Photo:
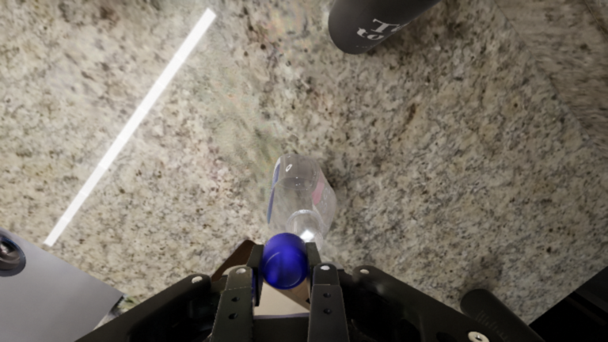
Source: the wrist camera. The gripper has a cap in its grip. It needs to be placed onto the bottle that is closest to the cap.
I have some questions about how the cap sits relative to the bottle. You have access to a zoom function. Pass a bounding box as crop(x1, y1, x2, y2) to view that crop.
crop(240, 180, 380, 320)
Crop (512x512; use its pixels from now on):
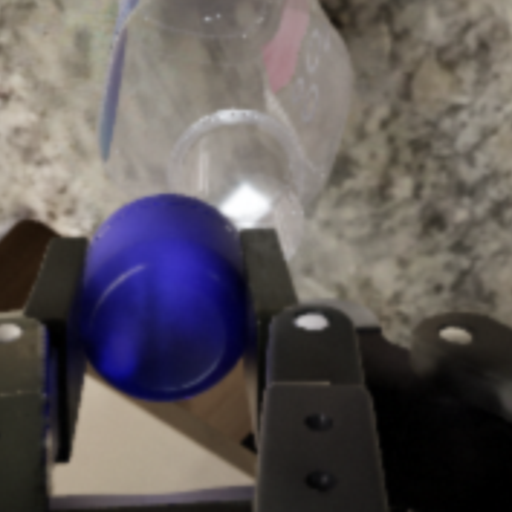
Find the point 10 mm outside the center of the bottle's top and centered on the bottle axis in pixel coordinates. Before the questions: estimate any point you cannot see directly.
[248, 256]
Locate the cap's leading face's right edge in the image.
[247, 261]
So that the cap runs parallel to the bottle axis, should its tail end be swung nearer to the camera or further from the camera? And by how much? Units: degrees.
6.0° further
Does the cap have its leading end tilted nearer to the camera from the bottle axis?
no
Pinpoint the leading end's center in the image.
[166, 268]
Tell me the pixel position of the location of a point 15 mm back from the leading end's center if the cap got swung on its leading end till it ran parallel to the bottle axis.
[165, 323]
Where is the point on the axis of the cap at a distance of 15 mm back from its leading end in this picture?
[166, 315]
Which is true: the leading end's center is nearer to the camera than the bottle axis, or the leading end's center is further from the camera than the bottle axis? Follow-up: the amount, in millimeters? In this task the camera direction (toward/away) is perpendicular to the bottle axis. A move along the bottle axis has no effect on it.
1.5 mm nearer
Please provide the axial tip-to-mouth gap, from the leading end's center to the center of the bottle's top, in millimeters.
13.8
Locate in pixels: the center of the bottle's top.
[244, 227]
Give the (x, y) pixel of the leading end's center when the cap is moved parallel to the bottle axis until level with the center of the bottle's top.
[167, 226]
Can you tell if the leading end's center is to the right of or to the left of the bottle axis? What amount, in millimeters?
15.7 mm left
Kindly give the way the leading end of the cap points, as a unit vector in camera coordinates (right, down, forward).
[-0.08, -0.18, 0.98]
